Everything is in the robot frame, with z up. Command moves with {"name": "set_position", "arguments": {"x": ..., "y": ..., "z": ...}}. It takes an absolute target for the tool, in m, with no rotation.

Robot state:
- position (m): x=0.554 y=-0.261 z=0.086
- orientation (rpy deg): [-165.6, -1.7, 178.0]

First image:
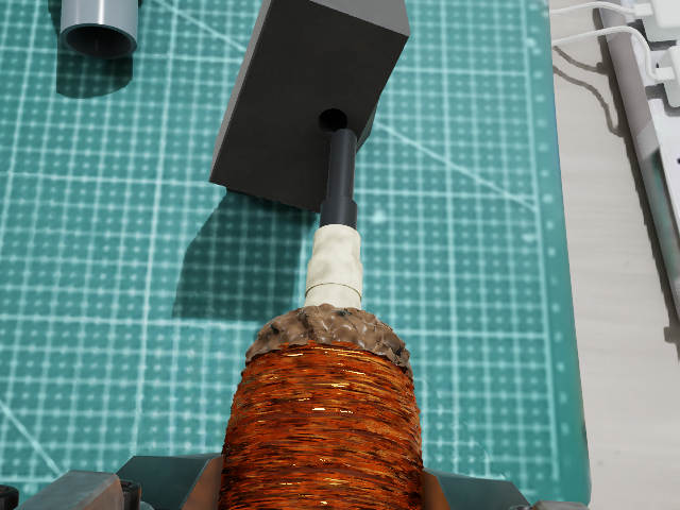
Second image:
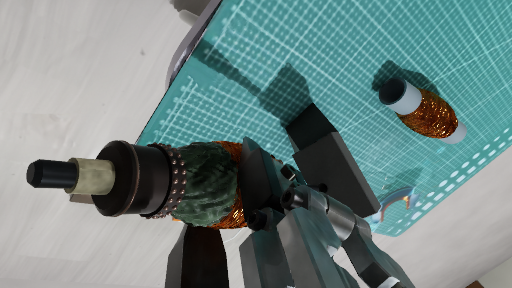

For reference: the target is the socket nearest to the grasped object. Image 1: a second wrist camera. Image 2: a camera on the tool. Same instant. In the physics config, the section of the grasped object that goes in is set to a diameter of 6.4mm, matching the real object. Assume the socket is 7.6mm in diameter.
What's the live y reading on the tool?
-0.261
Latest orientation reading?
[-165.6, -1.7, 178.0]
